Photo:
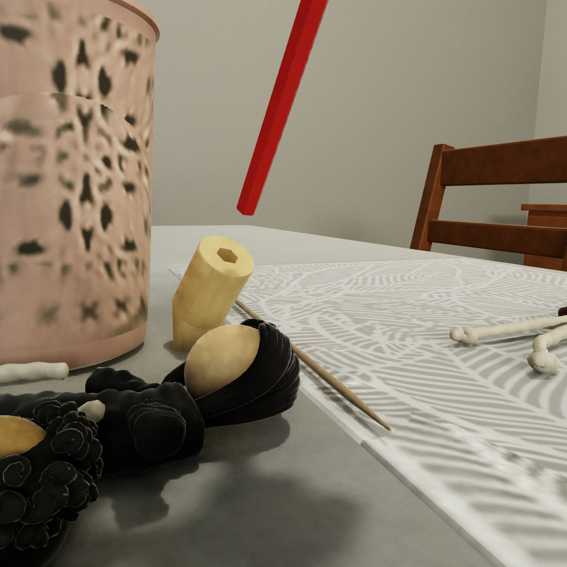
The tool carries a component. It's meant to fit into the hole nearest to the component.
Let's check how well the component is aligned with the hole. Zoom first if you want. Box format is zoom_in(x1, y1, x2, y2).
zoom_in(140, 90, 330, 280)
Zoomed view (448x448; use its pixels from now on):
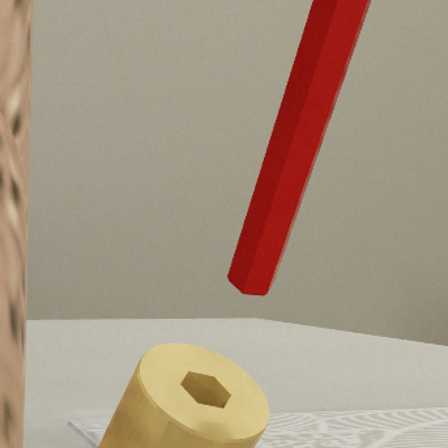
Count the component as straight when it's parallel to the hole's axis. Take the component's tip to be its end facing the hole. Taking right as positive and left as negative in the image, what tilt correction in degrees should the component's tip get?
-8°
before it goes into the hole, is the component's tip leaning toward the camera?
no
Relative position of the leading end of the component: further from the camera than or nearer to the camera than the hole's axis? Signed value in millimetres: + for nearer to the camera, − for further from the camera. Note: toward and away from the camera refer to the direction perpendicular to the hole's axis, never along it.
-2
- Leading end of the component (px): [249, 283]
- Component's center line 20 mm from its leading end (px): [286, 170]
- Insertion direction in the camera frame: [-0.45, 0.70, 0.56]
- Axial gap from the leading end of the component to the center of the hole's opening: 20 mm
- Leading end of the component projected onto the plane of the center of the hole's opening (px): [198, 379]
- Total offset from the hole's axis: 2 mm
